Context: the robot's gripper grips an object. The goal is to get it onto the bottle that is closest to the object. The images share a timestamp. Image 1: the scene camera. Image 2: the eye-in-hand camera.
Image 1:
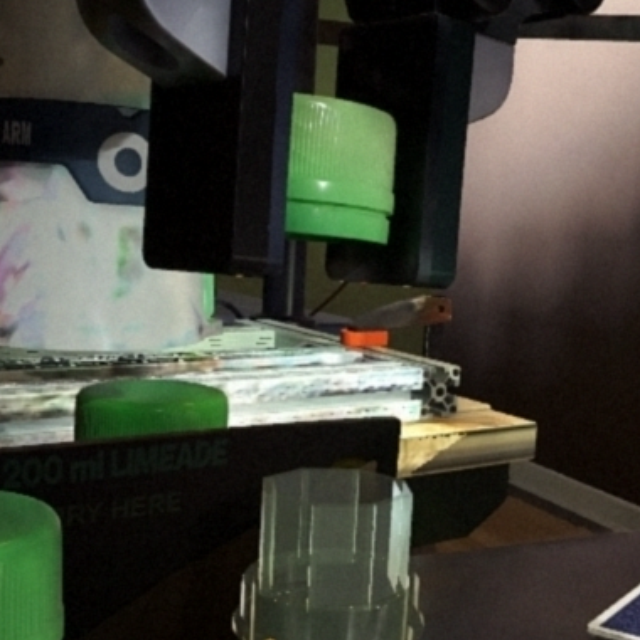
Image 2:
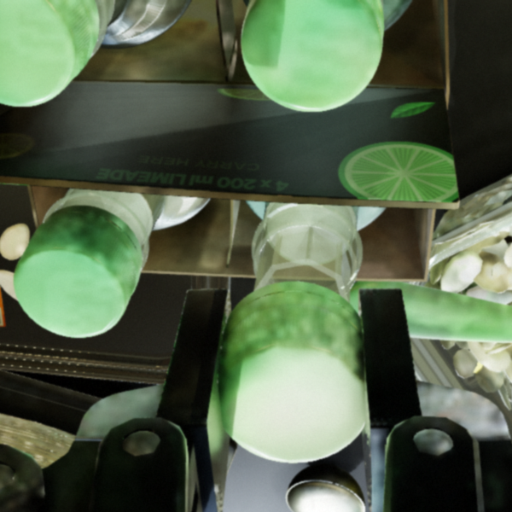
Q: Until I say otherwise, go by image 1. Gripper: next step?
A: Swing the object's rear end 4 degrees nearer to the camera, pivoting on its leading end. Shift the object 7.1 mm to the right and 11.4 mm nearer to the camera. Then guide it straight on.
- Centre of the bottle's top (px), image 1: [336, 486]
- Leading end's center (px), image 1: [297, 237]
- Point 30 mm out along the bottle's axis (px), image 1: [349, 264]
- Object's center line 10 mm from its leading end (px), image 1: [302, 164]
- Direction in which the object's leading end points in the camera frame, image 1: [-0.08, 0.99, 0.09]
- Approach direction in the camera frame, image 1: [-0.08, 0.98, 0.17]
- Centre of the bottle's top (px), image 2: [301, 298]
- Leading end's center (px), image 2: [294, 342]
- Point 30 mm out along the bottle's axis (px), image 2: [291, 390]
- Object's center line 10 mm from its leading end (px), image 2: [293, 376]
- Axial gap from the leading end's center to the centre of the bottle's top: 32.6 mm
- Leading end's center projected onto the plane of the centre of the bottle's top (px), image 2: [305, 245]
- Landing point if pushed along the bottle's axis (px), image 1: [286, 463]
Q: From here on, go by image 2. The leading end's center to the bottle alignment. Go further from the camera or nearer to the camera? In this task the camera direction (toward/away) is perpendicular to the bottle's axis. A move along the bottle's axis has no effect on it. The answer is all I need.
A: Further
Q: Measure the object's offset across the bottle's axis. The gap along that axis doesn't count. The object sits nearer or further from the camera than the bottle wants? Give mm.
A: Nearer, 13.5 mm.
